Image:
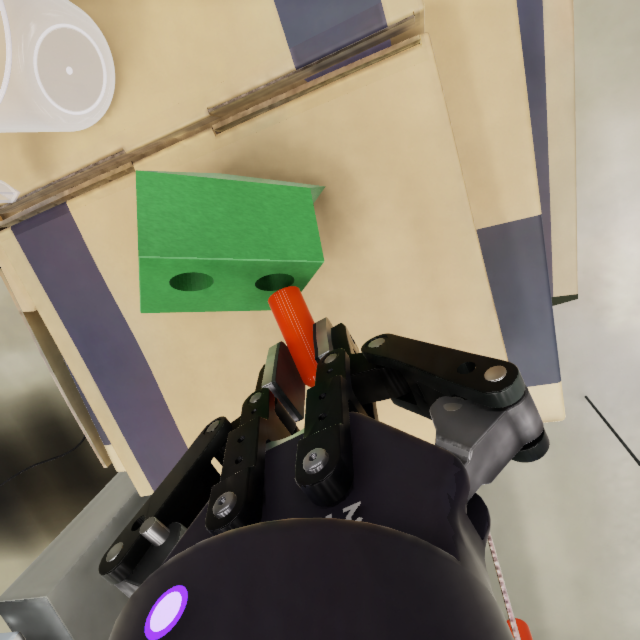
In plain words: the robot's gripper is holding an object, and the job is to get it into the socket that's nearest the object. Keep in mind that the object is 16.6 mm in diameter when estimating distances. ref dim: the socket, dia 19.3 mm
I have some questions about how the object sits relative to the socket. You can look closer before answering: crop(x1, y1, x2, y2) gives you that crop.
crop(210, 260, 350, 400)
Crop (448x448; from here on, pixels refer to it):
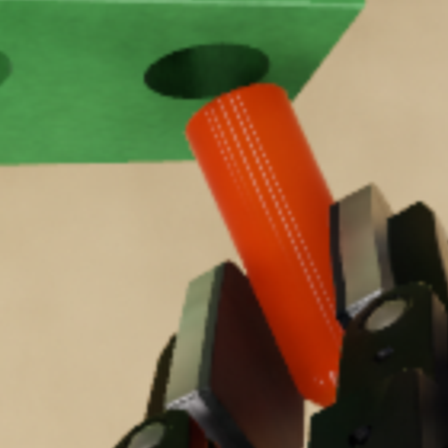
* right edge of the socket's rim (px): (271, 63)
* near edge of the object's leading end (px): (231, 89)
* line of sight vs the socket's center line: 65 degrees
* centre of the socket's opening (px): (207, 72)
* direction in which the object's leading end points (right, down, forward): [-0.40, -0.86, 0.31]

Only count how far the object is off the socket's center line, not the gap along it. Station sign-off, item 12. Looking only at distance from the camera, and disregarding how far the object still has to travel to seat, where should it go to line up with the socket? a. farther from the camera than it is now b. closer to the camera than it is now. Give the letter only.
b

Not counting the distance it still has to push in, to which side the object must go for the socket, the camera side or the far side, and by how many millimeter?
To the camera side, 2.3 mm.
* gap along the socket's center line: 6.1 mm

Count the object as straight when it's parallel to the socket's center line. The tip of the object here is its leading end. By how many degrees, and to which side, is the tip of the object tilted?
14° to the left
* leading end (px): (234, 112)
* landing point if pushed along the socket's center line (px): (229, 75)
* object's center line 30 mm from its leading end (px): (312, 286)

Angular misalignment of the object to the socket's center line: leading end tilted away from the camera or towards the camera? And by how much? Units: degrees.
away, 1 degree
